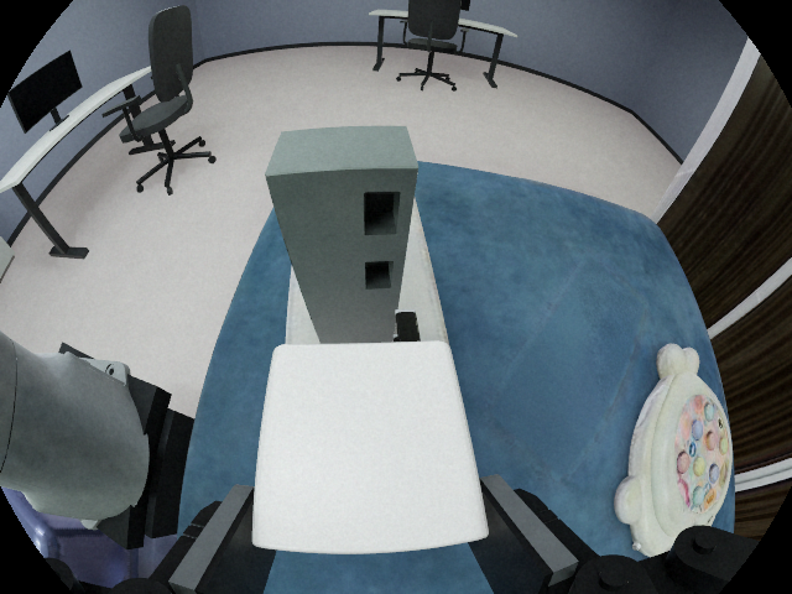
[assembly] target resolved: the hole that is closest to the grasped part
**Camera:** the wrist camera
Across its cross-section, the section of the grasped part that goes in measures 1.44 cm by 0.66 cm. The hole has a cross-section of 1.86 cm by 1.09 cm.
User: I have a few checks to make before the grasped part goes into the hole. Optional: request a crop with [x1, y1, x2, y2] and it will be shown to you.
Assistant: [250, 150, 570, 470]
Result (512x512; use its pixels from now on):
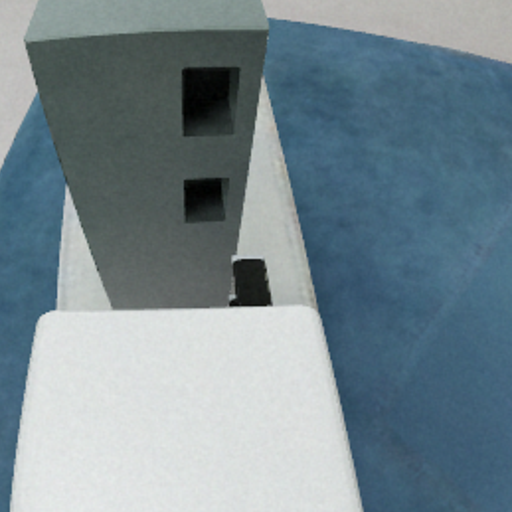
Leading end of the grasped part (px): (245, 276)
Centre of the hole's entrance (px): (205, 201)
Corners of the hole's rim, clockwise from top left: (183, 179), (229, 177), (225, 221), (185, 223)
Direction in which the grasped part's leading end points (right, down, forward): [-0.09, -0.71, 0.70]
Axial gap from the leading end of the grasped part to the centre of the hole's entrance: 26.1 mm
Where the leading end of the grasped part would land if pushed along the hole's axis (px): (232, 179)
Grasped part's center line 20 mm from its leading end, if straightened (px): (257, 367)
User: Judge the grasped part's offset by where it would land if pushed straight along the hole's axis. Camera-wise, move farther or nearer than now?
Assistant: Farther
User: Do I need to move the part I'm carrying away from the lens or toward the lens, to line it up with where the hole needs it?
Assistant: I need to move it away from the lens.
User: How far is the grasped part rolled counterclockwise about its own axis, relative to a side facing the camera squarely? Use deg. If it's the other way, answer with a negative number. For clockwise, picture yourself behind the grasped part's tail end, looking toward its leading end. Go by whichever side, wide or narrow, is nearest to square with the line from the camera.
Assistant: -9
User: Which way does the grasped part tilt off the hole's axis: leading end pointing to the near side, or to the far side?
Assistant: Far side
